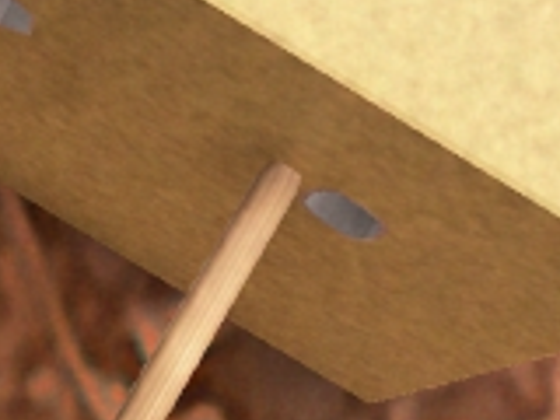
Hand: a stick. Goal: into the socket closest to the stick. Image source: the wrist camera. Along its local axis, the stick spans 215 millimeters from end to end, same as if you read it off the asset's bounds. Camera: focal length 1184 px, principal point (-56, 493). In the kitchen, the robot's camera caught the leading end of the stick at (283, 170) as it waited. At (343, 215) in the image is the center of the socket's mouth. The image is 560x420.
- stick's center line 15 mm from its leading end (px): (221, 277)
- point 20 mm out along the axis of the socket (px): (265, 351)
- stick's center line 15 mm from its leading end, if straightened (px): (223, 276)
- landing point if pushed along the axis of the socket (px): (287, 164)
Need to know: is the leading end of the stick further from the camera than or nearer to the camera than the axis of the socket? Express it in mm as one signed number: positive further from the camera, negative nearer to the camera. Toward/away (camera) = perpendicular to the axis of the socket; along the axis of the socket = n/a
-6
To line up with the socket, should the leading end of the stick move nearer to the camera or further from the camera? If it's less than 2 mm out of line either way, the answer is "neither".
further
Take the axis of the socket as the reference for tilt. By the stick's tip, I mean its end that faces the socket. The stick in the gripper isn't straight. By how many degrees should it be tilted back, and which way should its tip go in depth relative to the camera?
3°, tip away from the camera
